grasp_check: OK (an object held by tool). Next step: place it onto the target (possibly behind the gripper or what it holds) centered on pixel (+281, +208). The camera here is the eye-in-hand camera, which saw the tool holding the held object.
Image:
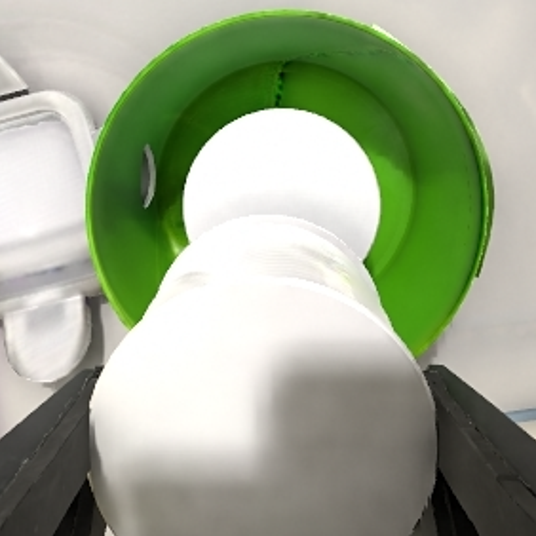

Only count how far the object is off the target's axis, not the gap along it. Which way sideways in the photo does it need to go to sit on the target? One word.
right

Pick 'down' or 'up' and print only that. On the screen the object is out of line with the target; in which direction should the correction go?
up

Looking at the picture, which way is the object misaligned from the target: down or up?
Down

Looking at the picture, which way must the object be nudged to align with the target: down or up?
Up
